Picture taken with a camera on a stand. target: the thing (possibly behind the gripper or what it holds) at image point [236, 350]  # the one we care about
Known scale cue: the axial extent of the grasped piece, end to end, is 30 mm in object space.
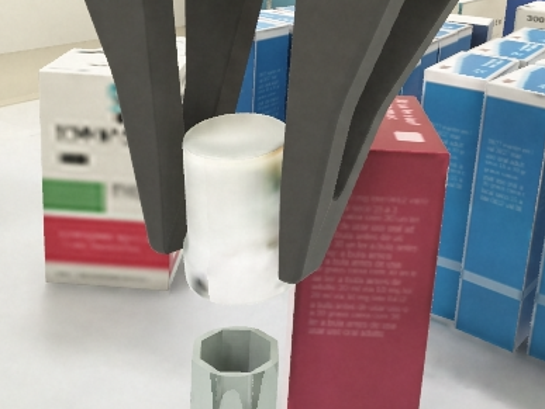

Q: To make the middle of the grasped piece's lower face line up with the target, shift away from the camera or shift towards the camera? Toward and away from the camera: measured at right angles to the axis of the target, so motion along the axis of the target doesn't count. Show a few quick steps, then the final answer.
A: Lower end at [245, 270], target at [236, 350]
Gap along the axis ≈ 15.5 mm
Pushed straight on, it lands at [242, 342]
Its miss has a component of 7.9 px away from the camera
Scale that way ≈ 3.08 px/mm
Offset = 7.9 / 3.08 = 2.6 mm
=> Towards
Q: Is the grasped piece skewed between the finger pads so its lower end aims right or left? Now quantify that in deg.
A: 1° right
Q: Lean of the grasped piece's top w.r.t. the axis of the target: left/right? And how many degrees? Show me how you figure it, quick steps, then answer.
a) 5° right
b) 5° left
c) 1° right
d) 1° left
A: Lower end at [245, 270]
20 mm back along its center line: [240, 181]
If it were straight, that would be at [250, 172]
The difference has a component of 9.9 px left
At about 5.56 px/mm, that's 9.9 / 5.56 = 1.8 mm
Its top leans asin(1.8 / 20) = 5° that way, so its lower end points right
=> b
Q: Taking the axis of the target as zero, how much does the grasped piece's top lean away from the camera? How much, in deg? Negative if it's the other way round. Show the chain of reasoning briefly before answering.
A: If it were straight, the grasped piece would be seen about 61° from end-on
It's seen about 51° from end-on
Its top leans 61 - 51 = 10° towards the camera, so its lower end points away from the camera
=> -10
